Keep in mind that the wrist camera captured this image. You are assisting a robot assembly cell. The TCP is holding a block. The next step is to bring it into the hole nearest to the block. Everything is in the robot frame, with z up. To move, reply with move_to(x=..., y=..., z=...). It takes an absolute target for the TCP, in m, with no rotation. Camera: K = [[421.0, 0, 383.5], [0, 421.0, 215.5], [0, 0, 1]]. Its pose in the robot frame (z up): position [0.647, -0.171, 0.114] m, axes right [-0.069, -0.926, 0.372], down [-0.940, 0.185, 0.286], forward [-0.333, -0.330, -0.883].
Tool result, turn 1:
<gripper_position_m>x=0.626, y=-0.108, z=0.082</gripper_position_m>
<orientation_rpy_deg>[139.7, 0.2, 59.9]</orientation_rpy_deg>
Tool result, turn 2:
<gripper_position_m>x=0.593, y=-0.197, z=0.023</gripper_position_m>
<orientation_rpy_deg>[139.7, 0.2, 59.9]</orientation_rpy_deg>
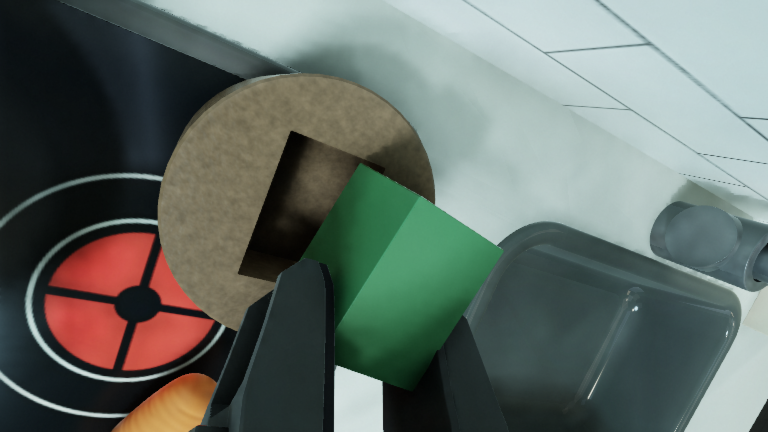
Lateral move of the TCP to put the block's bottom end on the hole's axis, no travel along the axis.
move_to(x=0.602, y=-0.185, z=0.023)
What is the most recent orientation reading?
[139.7, 0.2, 59.9]
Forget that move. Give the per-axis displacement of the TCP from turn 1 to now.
x=-0.033, y=-0.089, z=-0.059
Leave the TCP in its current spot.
move_to(x=0.593, y=-0.197, z=0.023)
